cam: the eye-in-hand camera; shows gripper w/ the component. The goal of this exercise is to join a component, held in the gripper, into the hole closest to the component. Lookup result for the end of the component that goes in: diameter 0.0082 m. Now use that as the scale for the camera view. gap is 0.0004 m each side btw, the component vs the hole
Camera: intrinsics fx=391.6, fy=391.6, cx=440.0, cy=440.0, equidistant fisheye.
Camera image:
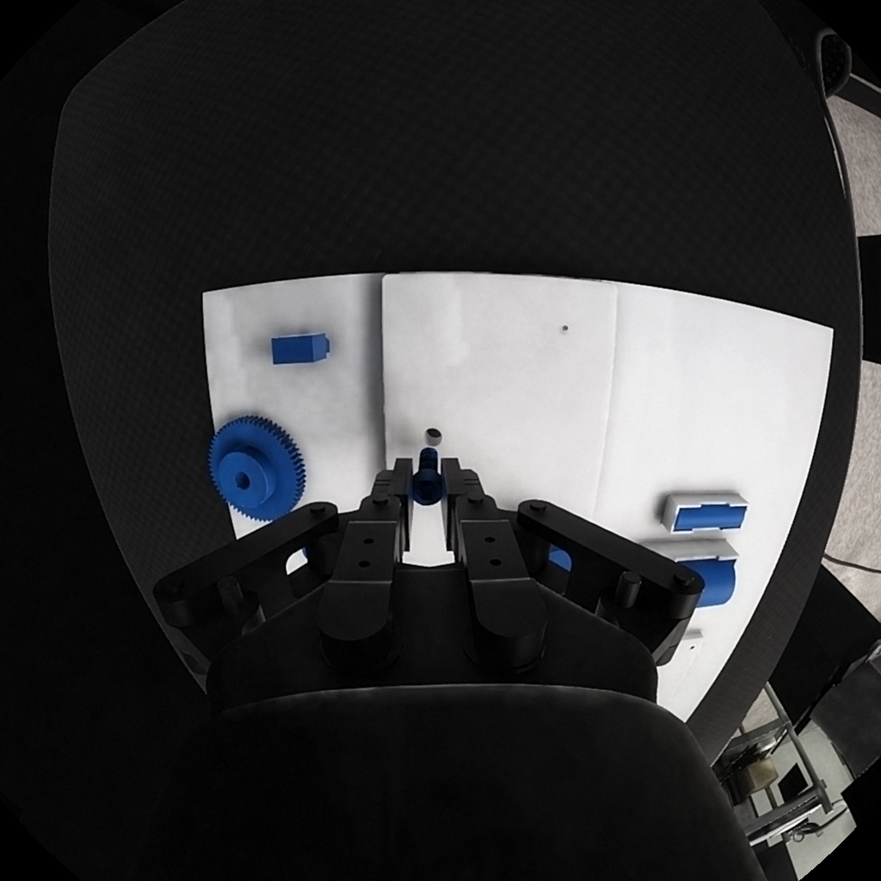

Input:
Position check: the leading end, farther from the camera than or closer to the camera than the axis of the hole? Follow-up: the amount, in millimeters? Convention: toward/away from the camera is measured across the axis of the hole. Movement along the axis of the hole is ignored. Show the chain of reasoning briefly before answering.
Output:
Leading end at [428, 454], hole at [432, 437]
Gap along the axis ≈ 11.0 mm
Pushed straight in, it lands at [431, 446]
Its miss has a component of 8.7 px farther from the camera
Scale that way ≈ 2.01 px/mm
Offset = 8.7 / 2.01 = 4.3 mm
Final answer: farther, 4.3 mm
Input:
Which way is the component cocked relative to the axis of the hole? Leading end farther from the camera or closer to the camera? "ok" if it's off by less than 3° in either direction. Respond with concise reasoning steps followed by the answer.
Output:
Leading end at [428, 454]
20 mm back along its center line: [427, 481]
If it were straight, that would be at [422, 471]
The difference has a component of 7.6 px farther from the camera
At about 2.27 px/mm, that's 7.6 / 2.27 = 3.3 mm
Its tail end leans asin(3.3 / 20) = 9° that way, so its leading end points closer to the camera
Final answer: closer
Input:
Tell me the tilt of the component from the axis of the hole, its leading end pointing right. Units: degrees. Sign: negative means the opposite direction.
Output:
-9
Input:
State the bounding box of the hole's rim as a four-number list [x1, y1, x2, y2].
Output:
[422, 428, 441, 446]
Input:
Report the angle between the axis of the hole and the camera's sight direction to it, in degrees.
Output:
19°
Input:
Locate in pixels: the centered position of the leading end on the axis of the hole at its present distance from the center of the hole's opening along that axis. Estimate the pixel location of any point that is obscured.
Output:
[429, 444]
